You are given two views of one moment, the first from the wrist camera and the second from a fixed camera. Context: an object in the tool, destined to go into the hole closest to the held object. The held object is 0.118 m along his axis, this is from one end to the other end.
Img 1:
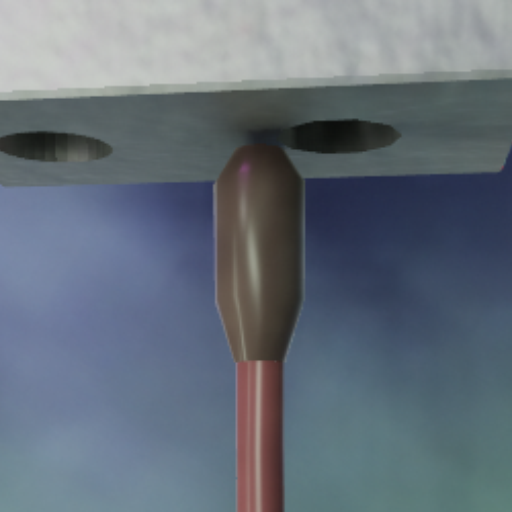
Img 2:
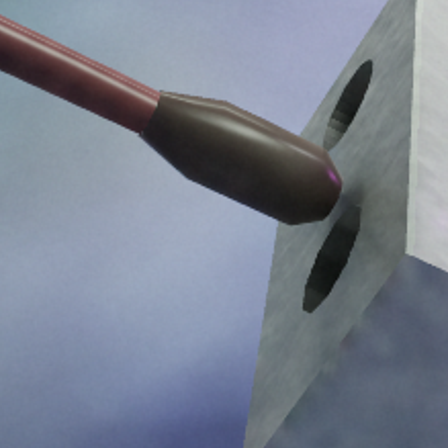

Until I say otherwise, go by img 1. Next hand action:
Shift the object 8 mm right. Then push it straight in.
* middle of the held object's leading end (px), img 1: (258, 150)
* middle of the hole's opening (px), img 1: (338, 137)
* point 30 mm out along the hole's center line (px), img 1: (333, 450)
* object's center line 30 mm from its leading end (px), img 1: (260, 462)
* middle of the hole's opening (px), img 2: (331, 258)
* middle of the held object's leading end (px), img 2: (331, 199)
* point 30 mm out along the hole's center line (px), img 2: (42, 125)
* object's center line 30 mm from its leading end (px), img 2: (51, 67)
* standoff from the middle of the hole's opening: 1 mm
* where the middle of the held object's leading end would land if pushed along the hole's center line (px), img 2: (342, 204)
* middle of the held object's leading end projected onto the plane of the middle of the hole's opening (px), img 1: (259, 136)
